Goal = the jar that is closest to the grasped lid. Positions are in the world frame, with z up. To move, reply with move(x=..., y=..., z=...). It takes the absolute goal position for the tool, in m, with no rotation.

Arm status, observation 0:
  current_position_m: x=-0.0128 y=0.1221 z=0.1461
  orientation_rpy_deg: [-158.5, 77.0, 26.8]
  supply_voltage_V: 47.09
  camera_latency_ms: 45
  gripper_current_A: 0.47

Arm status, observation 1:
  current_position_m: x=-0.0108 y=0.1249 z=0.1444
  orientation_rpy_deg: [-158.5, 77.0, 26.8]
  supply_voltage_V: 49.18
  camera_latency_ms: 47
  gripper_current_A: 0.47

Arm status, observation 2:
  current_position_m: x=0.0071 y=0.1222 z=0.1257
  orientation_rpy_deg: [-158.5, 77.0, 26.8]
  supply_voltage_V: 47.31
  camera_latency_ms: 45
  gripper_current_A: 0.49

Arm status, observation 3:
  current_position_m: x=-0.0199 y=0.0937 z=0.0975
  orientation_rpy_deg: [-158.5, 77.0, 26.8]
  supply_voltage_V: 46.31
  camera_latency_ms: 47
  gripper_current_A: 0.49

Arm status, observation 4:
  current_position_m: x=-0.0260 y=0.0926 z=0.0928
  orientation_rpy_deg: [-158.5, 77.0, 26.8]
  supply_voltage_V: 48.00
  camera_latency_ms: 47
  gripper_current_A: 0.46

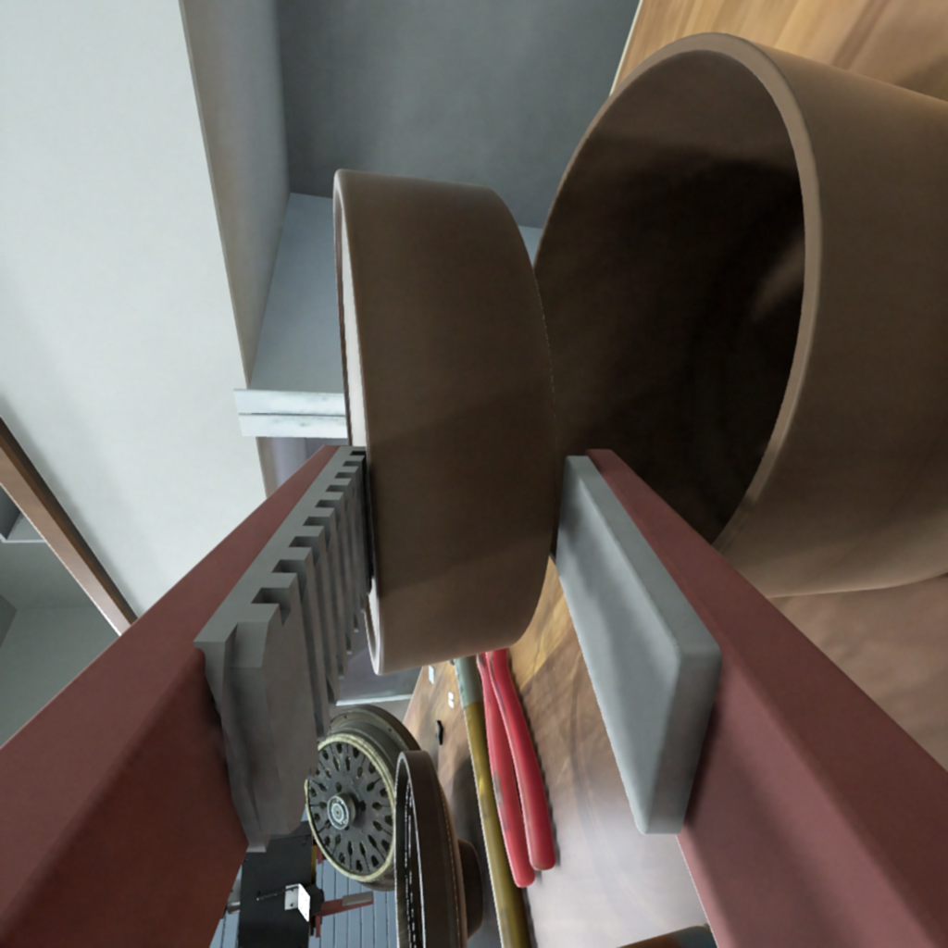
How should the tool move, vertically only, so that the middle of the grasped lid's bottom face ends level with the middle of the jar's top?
move(x=-0.0260, y=0.0926, z=0.0725)

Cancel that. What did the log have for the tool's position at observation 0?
x=-0.0128 y=0.1221 z=0.1461

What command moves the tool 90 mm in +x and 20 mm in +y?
move(x=0.0640, y=0.1126, z=0.0928)

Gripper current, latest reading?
0.46 A
